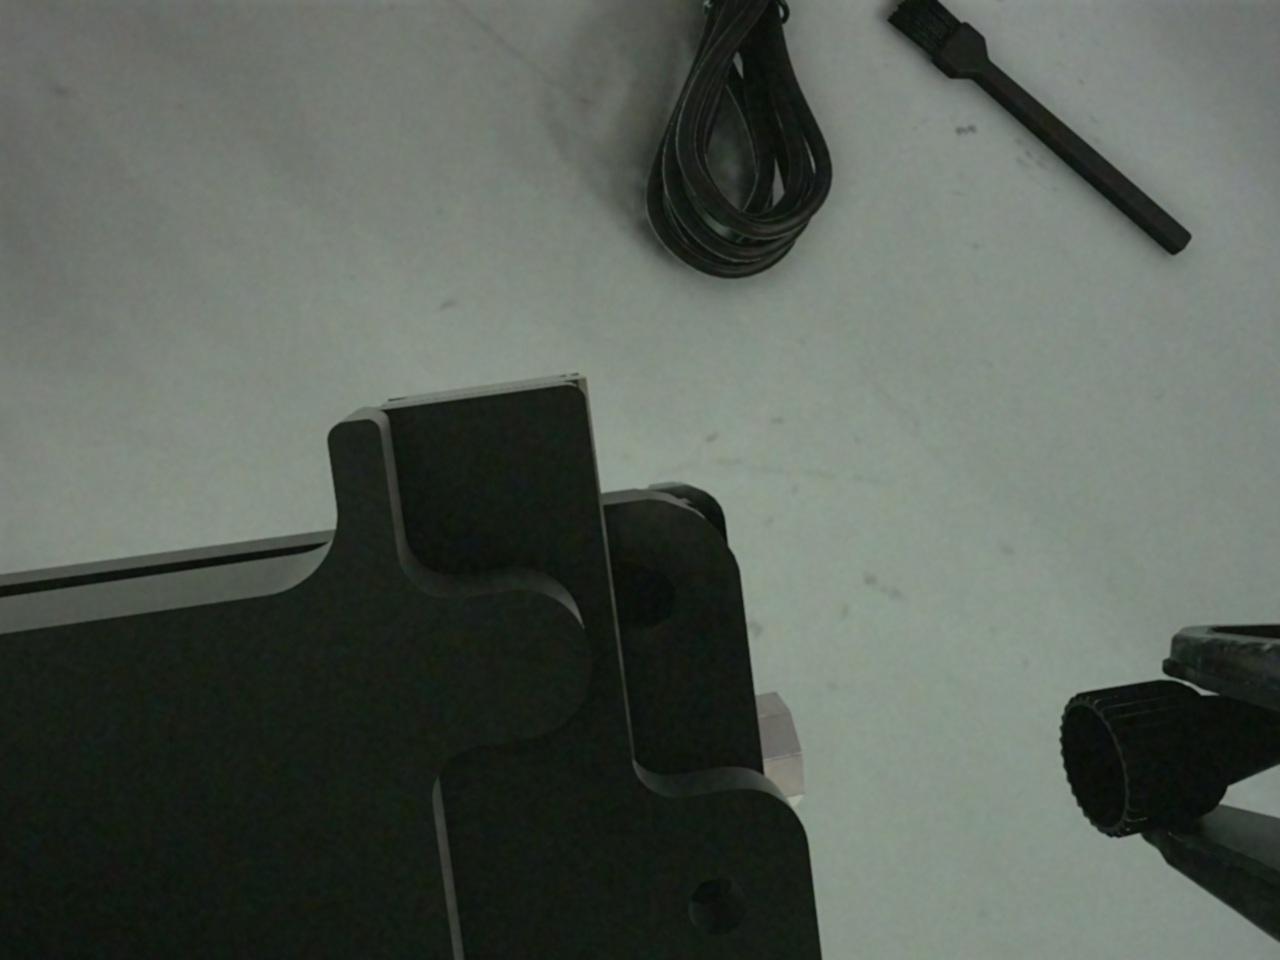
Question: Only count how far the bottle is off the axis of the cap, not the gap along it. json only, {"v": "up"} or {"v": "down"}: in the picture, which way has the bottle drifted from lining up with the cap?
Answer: {"v": "up"}
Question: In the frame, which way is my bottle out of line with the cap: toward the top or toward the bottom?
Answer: top
